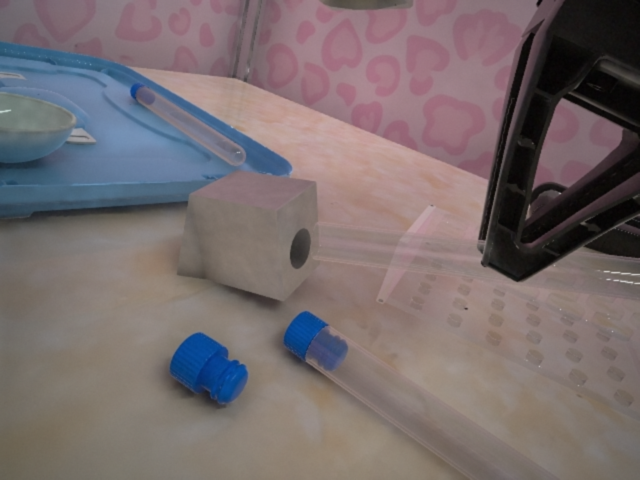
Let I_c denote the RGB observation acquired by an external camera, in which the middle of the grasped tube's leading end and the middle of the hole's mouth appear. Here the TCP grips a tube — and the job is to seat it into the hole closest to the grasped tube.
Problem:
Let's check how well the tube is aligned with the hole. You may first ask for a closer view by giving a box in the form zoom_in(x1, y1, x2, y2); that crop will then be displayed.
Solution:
zoom_in(280, 140, 510, 370)
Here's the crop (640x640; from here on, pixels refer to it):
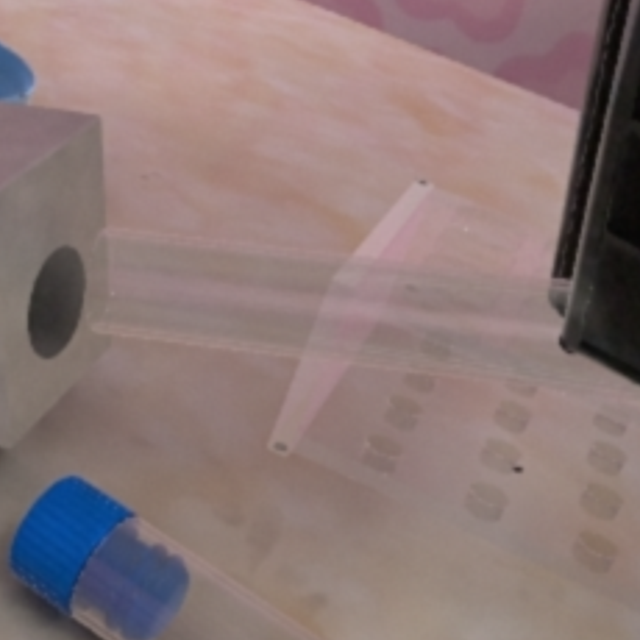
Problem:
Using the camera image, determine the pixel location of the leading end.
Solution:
(100, 279)
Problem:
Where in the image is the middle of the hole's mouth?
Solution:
(57, 302)
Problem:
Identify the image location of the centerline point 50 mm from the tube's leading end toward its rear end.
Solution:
(457, 322)
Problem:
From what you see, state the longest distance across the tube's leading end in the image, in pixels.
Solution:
105 px
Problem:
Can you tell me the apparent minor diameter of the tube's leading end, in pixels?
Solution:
26 px
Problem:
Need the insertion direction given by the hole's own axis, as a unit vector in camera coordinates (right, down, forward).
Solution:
[-0.89, -0.19, 0.42]
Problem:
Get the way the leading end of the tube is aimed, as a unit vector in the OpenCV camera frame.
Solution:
[-0.96, -0.12, 0.24]
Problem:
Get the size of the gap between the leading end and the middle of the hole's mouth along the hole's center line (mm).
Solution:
5.8 mm
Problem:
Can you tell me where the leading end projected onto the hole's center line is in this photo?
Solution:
(92, 310)
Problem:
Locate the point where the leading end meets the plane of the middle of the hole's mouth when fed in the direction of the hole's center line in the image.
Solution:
(64, 271)
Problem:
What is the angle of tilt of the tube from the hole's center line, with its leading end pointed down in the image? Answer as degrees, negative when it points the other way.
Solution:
5
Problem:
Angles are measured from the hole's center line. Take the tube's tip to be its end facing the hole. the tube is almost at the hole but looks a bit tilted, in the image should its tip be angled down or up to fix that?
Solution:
its tip should be angled up.
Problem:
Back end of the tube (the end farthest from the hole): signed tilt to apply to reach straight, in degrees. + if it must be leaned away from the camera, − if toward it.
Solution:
-11°
